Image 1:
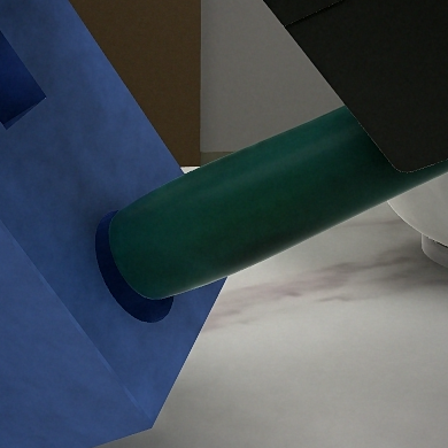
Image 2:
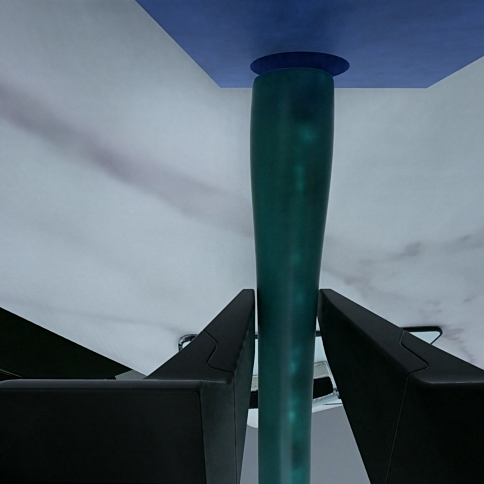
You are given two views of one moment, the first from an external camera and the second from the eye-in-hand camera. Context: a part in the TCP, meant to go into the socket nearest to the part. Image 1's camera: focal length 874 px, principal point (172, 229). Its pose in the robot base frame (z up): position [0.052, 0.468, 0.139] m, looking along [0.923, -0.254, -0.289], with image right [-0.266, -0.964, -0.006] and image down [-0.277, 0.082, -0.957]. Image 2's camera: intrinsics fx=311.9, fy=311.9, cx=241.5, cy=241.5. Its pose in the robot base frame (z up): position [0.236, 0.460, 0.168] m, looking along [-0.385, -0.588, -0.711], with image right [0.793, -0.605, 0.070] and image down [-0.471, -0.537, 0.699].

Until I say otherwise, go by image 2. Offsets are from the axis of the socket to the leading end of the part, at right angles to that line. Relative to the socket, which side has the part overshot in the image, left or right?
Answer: Left
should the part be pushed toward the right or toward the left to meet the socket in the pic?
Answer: toward the right
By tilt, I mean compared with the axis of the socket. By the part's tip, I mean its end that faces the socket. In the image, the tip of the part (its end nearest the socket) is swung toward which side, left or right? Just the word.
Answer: left
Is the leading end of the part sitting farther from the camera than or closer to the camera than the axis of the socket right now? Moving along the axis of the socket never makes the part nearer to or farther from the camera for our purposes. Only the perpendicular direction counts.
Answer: Closer
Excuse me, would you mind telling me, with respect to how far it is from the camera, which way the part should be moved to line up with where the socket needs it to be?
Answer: Farther from the camera
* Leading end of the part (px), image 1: (137, 256)
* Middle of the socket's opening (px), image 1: (136, 265)
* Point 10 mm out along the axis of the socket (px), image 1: (170, 250)
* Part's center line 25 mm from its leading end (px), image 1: (228, 212)
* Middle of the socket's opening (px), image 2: (298, 68)
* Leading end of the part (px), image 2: (292, 76)
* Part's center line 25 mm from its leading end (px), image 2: (290, 169)
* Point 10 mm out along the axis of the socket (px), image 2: (295, 106)
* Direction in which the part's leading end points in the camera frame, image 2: [-0.02, -0.97, -0.25]
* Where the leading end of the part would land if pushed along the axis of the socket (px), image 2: (293, 65)
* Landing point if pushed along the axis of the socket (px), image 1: (128, 260)
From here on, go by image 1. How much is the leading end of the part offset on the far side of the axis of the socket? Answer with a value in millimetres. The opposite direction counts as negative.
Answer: -2.2
